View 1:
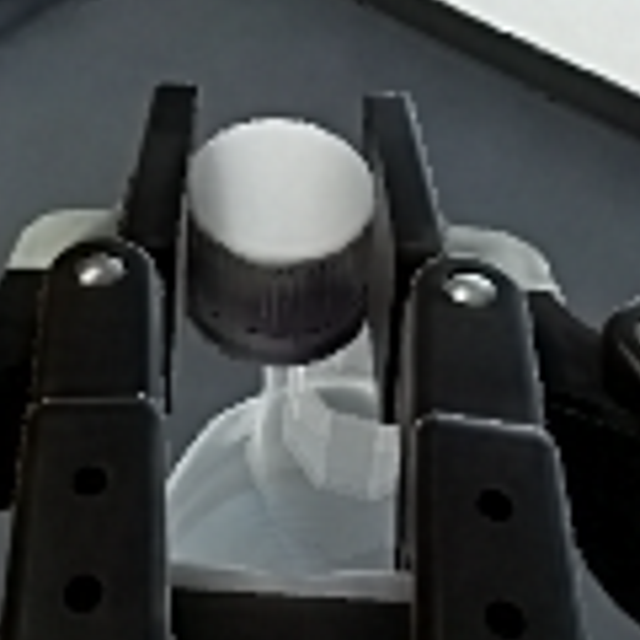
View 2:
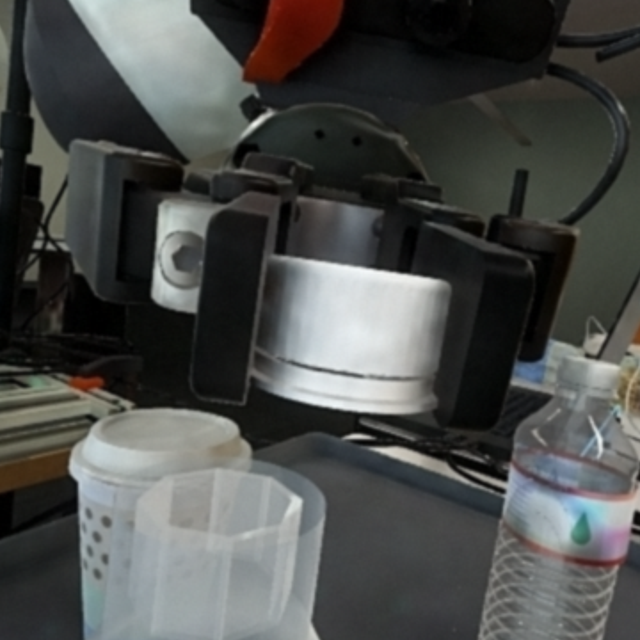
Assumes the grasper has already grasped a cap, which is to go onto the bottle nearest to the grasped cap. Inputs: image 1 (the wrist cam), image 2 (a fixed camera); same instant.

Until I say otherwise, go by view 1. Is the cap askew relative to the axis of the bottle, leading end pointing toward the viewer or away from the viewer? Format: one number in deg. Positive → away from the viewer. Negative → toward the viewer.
+1
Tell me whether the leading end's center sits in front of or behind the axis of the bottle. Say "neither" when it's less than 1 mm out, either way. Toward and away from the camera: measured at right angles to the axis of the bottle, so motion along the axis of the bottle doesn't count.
In front
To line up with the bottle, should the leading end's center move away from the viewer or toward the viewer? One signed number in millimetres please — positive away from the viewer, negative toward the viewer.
+4
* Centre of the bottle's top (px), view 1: (363, 361)
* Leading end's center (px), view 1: (274, 280)
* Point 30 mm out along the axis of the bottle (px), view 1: (384, 191)
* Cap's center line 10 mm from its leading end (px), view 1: (278, 221)
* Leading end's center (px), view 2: (340, 386)
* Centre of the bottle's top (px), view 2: (223, 499)
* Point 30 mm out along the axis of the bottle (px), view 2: (249, 276)
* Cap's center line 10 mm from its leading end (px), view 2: (351, 314)
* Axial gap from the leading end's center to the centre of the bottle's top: 16 mm
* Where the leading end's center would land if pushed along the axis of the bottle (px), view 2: (325, 499)
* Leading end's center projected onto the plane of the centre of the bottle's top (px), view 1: (266, 371)
